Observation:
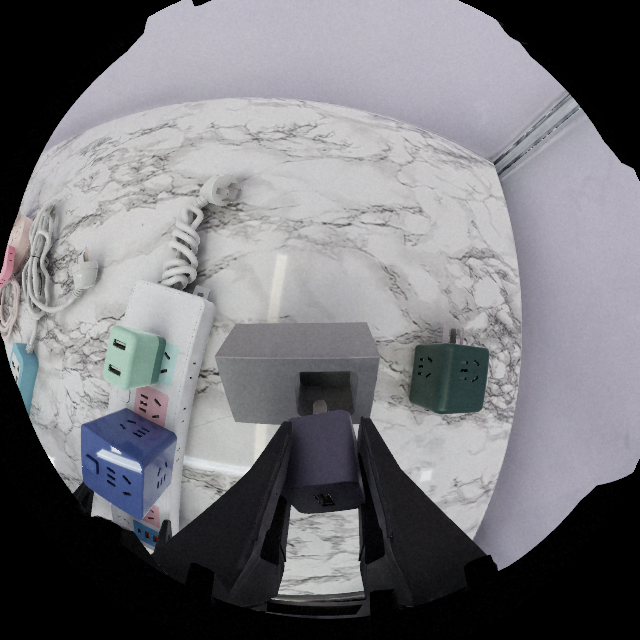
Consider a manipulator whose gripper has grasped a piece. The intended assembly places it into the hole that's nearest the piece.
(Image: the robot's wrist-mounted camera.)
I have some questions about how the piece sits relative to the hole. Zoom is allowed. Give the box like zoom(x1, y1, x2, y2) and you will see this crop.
zoom(210, 290, 450, 530)
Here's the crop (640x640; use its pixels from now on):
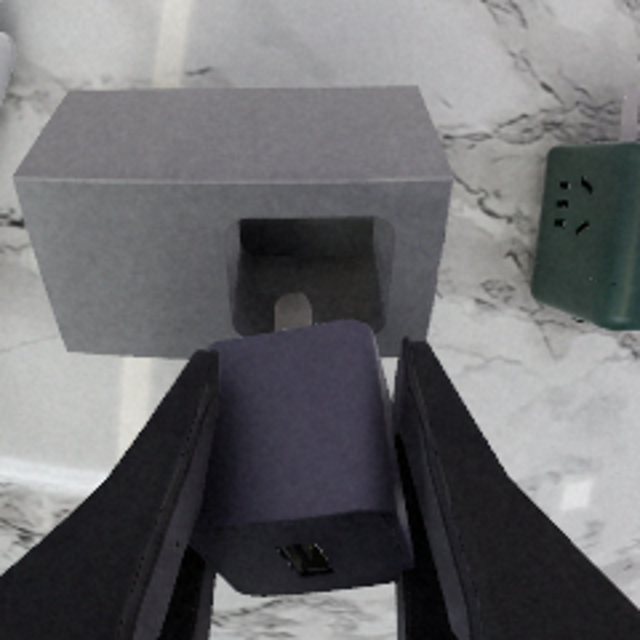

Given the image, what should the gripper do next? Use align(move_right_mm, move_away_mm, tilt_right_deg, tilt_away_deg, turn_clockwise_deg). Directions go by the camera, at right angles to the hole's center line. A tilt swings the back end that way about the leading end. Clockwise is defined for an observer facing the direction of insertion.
align(1.8, -0.6, 0, 0, 14)

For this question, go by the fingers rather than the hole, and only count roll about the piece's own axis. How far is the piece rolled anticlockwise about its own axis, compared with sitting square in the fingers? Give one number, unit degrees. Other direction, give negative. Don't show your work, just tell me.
14.2

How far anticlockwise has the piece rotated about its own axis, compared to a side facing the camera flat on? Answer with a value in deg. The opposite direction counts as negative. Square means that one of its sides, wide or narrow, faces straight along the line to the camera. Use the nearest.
13.0
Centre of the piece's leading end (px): (300, 318)
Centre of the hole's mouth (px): (309, 284)
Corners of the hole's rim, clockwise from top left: (221, 218), (397, 215), (384, 337), (233, 339)
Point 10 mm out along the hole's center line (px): (310, 320)
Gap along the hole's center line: 8.9 mm
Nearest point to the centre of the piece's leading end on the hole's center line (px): (310, 316)
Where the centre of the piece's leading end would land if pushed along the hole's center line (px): (300, 286)
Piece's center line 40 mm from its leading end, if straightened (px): (304, 508)
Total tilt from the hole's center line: 0.5°
